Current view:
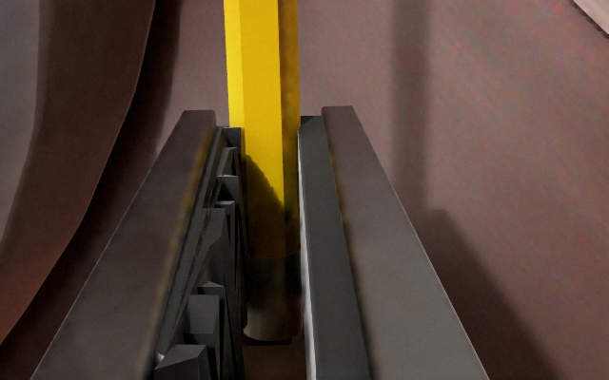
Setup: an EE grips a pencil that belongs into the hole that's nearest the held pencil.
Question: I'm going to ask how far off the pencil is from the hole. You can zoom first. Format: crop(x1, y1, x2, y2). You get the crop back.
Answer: crop(120, 70, 430, 380)
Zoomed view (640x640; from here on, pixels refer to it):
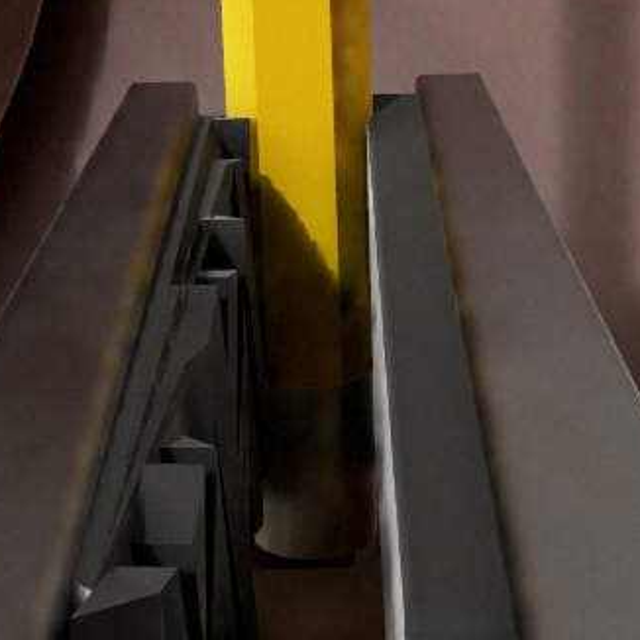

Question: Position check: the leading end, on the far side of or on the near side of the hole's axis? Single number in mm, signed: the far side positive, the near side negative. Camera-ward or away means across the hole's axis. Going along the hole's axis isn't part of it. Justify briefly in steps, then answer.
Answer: Leading end at (315, 533), hole at (309, 535)
Gap along the axis ≈ 2.0 mm
Pushed straight in, it lands at (316, 564)
Its miss has a component of 29.7 px to the near side
Scale that way ≈ 7.09 px/mm
Offset = 29.7 / 7.09 = 4.2 mm
Final answer: -4.2

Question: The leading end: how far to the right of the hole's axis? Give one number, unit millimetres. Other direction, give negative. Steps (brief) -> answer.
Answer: Leading end at (315, 533), hole at (309, 535)
Gap along the axis ≈ 2.0 mm
Pushed straight in, it lands at (316, 564)
Its miss has a component of 6.3 px right
Scale that way ≈ 16.63 px/mm
Offset = 6.3 / 16.63 = 0.4 mm
Final answer: 0.4

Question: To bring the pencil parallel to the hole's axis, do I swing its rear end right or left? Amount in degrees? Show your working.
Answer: Leading end at (315, 533)
20 mm back along its center line: (302, 196)
If it were straight, that would be at (305, 197)
The difference has a component of 2.4 px left
At about 18.06 px/mm, that's 2.4 / 18.06 = 0.1 mm
Its rear end leans asin(0.1 / 20) = 0° that way
Final answer: 0°

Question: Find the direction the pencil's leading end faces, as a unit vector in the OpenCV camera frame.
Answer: [0.03, 0.98, 0.21]
